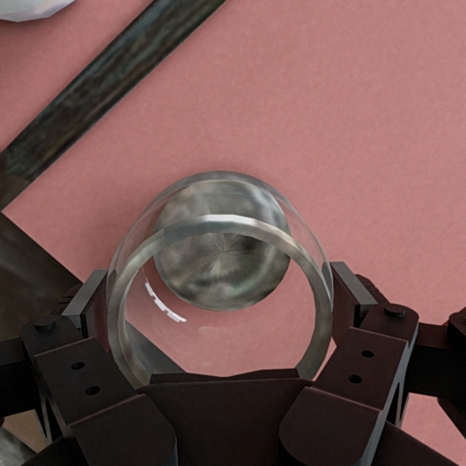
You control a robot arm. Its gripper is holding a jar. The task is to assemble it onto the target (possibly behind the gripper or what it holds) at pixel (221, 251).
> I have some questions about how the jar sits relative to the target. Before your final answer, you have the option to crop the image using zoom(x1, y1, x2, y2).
zoom(120, 160, 400, 440)
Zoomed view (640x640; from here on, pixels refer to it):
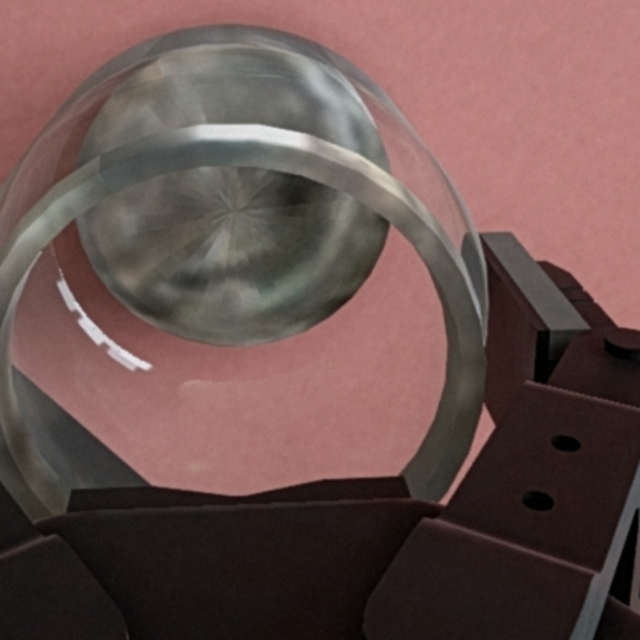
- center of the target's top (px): [231, 209]
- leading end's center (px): [230, 221]
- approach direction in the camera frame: [0.00, -0.29, 0.96]
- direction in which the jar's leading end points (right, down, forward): [-0.03, -0.28, 0.96]
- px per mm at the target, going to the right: 4.7
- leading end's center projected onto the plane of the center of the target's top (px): [232, 187]
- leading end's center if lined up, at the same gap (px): [229, 246]

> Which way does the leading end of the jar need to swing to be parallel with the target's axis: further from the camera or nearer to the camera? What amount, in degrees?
0°

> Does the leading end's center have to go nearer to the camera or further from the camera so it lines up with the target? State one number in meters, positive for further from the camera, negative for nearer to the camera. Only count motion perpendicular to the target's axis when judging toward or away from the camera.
0.005

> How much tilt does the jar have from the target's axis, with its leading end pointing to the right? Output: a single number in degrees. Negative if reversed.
-1

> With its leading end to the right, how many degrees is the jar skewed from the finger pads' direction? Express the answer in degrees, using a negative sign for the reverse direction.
1
